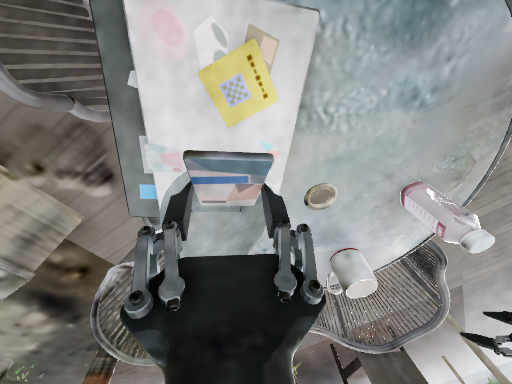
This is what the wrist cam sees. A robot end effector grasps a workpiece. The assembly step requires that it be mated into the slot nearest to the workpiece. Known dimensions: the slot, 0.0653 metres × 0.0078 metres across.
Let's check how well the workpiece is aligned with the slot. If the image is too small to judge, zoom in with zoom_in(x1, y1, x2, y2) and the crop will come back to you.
zoom_in(160, 110, 280, 230)
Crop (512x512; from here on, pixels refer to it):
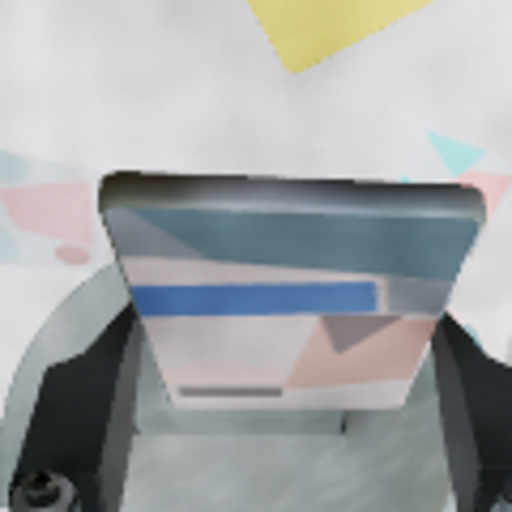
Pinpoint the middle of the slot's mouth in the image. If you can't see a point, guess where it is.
(238, 421)
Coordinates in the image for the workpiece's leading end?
(288, 398)
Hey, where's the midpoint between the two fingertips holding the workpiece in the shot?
(292, 308)
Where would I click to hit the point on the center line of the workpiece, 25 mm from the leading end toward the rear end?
(290, 367)
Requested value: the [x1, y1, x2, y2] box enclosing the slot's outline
[124, 409, 346, 434]
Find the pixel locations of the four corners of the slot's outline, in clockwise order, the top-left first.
(126, 409), (346, 409), (346, 433), (124, 434)
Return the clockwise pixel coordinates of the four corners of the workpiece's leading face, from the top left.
(174, 387), (397, 387), (398, 409), (173, 409)
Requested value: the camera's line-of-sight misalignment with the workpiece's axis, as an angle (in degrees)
18°
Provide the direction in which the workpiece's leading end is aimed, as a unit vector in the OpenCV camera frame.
[-0.15, 0.36, 0.92]
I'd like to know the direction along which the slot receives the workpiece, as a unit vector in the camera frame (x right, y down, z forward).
[-0.13, 0.39, 0.91]
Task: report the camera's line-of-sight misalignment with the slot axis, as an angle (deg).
18°
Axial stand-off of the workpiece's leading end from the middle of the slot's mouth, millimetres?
Can't tell exactly at this size: about 6 to 33 mm. A closer look would help.
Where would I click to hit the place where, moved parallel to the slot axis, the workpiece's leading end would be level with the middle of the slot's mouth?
(288, 423)
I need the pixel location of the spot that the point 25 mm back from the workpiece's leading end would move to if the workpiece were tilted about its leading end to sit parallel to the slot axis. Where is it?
(288, 365)
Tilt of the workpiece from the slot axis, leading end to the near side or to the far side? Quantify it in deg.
Far side, 2°
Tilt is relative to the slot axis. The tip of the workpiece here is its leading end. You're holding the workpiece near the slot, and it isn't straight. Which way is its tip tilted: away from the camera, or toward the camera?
away
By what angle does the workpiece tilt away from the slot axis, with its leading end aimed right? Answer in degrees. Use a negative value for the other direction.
-1
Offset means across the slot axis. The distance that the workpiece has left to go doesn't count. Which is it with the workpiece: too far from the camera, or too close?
Too close to the camera, 2.4 mm.
